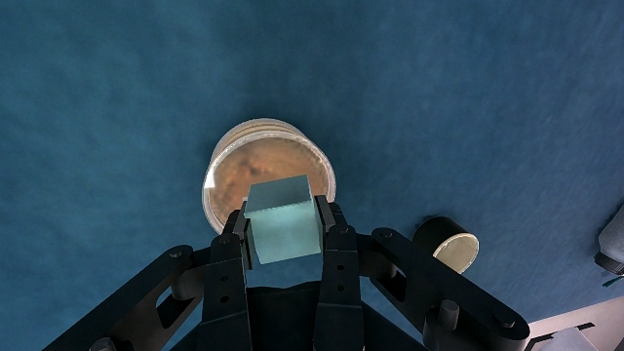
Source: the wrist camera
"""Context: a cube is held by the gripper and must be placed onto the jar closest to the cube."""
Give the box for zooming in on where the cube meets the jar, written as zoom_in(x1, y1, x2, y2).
zoom_in(140, 50, 400, 310)
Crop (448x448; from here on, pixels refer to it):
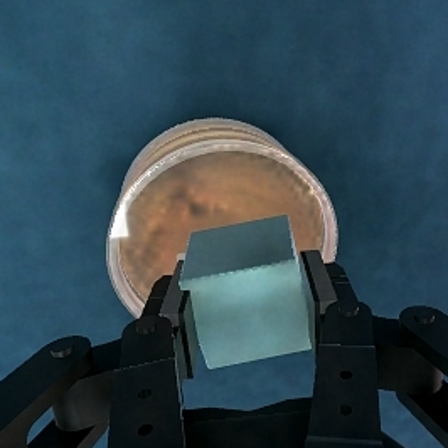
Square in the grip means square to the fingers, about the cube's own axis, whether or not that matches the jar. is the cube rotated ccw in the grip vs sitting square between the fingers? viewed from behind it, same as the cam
yes
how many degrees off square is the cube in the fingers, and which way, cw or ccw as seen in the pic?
8° ccw
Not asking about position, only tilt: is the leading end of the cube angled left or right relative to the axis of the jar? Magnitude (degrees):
right, 10 degrees
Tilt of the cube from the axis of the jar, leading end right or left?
right
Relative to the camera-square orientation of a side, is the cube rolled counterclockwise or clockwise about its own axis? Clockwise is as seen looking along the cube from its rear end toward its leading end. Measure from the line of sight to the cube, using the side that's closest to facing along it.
counterclockwise
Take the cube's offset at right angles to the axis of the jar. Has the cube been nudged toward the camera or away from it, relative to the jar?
Away from it
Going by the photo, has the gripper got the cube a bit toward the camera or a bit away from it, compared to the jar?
A bit away from the camera, 2.0 mm.
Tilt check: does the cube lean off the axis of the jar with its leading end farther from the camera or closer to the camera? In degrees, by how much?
closer, 1 degree
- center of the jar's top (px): (230, 254)
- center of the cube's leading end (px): (249, 264)
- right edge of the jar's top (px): (337, 219)
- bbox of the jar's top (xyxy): [107, 142, 338, 348]
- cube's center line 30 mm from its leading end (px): (250, 316)
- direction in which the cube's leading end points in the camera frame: [-0.10, -0.45, 0.89]
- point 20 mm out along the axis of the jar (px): (237, 281)
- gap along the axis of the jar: 7.9 mm
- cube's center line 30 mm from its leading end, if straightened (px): (265, 310)
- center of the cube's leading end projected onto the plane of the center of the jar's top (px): (245, 254)
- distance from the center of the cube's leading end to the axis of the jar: 6.1 mm
